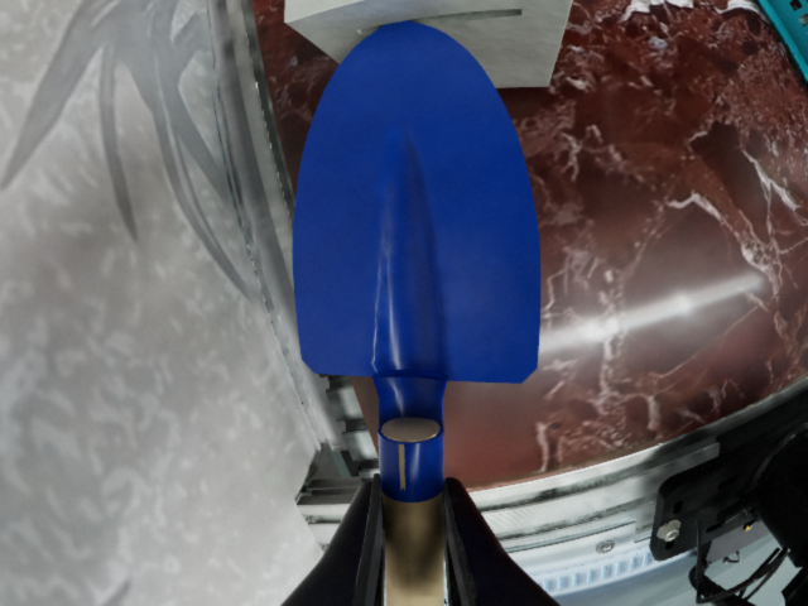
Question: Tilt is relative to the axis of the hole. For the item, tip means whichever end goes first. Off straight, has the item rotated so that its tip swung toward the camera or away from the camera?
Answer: Away from the camera
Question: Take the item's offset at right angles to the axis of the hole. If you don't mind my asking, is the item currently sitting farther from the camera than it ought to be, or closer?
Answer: closer
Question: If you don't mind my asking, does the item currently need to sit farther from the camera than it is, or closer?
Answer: farther
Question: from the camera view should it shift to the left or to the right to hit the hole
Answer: to the right
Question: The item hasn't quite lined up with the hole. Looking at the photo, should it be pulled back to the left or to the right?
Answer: It should be pulled back to the right.
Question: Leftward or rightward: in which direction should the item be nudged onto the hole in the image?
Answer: Rightward
